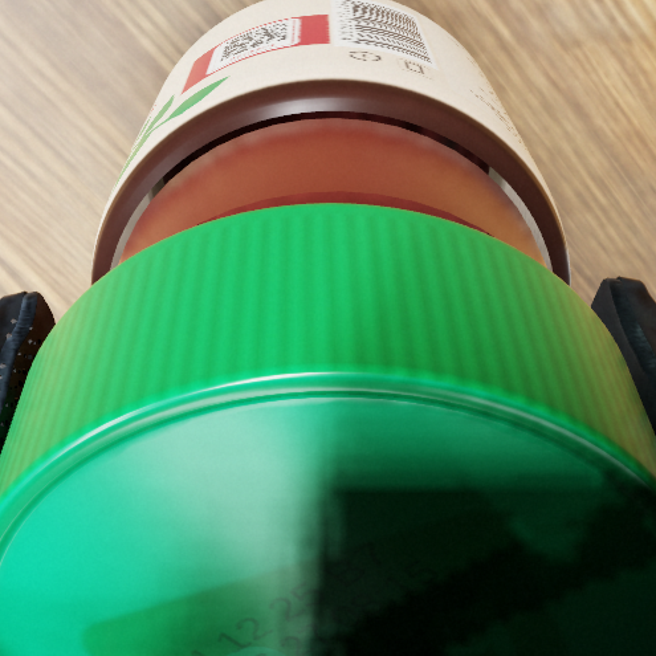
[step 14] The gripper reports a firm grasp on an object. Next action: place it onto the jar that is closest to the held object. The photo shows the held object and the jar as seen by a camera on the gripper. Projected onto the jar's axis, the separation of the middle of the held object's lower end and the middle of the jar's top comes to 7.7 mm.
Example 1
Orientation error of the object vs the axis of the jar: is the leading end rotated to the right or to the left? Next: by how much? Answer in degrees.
0 deg
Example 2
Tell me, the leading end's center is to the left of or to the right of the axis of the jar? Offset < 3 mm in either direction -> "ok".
ok
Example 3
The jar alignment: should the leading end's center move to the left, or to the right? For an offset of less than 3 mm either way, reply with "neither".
neither
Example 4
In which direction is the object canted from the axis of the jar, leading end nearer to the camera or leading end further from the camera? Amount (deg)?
nearer, 4 deg
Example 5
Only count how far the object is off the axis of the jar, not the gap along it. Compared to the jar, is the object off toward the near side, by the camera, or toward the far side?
Toward the far side, 0.7 mm.
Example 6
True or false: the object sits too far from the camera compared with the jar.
True
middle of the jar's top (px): (332, 421)
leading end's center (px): (326, 469)
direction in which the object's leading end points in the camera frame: [0.01, -0.55, 0.84]
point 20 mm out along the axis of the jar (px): (336, 545)
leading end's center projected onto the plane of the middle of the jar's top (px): (325, 426)
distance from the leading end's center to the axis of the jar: 1.1 mm
